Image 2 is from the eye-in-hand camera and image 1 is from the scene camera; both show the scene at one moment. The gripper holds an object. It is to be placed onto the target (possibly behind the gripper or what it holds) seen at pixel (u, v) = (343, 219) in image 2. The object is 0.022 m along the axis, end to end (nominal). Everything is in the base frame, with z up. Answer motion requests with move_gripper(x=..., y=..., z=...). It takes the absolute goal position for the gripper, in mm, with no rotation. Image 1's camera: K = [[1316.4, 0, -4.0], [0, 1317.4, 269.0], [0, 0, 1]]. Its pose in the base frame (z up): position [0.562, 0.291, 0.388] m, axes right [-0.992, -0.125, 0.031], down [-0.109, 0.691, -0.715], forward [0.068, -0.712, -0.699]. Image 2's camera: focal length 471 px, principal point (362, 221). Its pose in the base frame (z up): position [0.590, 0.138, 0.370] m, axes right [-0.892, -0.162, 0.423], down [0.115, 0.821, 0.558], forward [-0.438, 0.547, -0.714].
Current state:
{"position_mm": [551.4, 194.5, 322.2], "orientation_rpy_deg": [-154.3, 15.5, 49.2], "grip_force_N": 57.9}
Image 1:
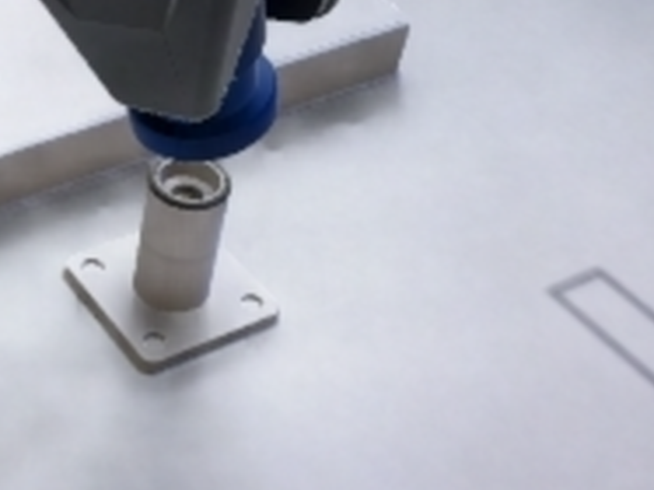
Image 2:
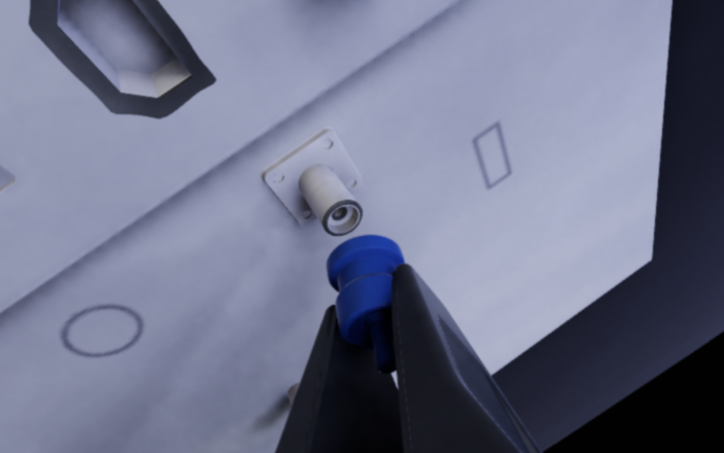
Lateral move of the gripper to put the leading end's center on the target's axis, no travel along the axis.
move_gripper(x=551.4, y=192.3, z=322.2)

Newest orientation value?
[-154.3, 15.5, 49.2]
